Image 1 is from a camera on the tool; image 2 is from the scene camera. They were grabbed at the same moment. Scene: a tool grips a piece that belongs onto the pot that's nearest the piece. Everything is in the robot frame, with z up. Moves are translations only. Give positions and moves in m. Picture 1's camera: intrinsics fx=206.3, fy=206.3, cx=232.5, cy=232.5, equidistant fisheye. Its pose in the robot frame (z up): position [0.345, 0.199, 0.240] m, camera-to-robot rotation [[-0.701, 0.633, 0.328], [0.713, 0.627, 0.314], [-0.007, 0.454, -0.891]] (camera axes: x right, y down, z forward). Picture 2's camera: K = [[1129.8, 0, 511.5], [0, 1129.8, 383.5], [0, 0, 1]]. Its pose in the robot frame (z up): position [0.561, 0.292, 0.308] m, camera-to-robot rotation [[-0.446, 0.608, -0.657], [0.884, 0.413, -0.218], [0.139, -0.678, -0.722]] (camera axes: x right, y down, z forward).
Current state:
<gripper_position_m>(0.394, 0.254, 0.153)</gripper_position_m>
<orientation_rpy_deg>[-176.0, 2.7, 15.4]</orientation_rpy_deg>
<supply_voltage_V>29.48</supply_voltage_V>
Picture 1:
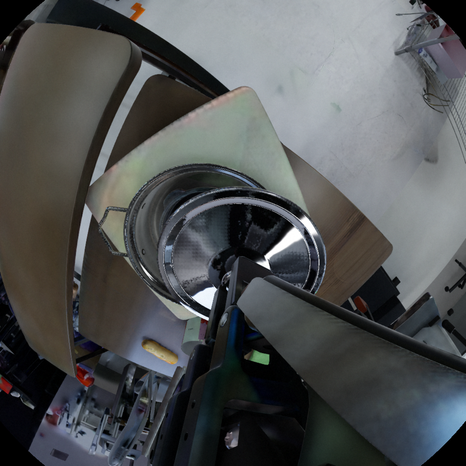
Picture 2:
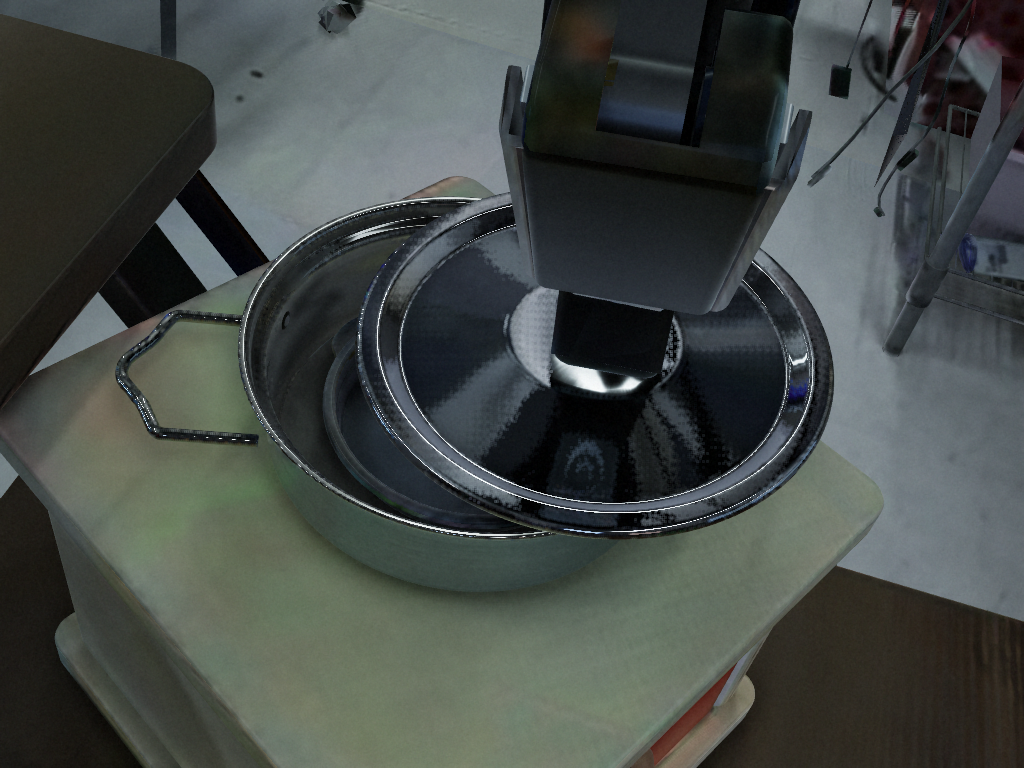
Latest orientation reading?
[-176.0, 2.7, 15.4]
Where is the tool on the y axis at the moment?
0.254 m
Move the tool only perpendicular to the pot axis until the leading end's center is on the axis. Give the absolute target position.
(0.402, 0.232, 0.153)
